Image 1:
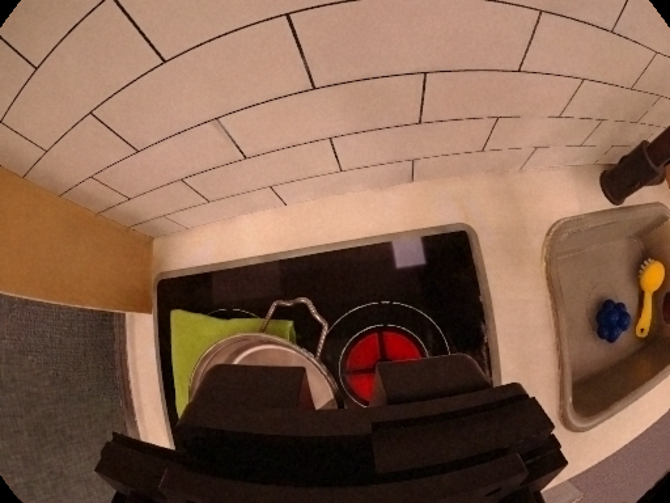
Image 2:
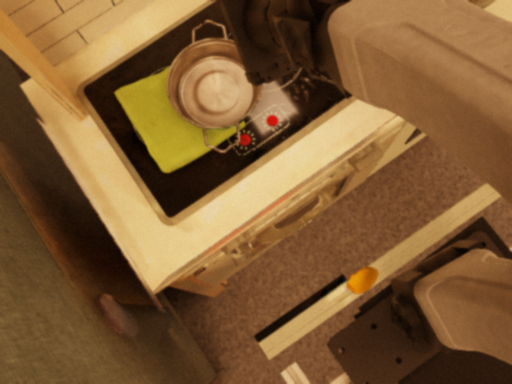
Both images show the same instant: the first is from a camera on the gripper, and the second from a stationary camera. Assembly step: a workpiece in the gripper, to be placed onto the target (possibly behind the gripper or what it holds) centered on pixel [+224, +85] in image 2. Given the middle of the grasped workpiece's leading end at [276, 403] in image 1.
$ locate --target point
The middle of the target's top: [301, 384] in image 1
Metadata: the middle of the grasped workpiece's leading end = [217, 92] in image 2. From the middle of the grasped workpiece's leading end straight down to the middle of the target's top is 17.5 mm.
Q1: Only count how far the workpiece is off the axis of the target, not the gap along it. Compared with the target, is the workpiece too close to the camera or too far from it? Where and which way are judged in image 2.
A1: Too close

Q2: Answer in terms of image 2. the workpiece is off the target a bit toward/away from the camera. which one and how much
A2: toward, 13.4 mm

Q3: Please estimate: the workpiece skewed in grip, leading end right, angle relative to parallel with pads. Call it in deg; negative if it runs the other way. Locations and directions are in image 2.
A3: 10

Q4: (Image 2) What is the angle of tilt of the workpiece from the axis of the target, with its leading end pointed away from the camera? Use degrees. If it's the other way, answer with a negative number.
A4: 1

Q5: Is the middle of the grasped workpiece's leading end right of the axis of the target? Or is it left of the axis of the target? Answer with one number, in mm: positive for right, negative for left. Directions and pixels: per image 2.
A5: -8.7

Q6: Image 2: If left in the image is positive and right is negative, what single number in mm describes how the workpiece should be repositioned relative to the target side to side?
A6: -8.7 mm
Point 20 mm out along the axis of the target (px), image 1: [292, 390]
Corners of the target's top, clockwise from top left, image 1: [155, 280], [467, 227], [495, 466], [180, 470]
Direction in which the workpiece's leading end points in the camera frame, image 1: [0.17, 0.23, 0.96]
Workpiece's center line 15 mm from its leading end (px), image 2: [216, 87]
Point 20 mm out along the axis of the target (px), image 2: [222, 78]
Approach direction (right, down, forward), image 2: [0.03, 0.20, 0.98]
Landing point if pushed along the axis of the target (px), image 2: [218, 98]
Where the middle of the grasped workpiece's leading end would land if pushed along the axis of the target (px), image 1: [285, 396]
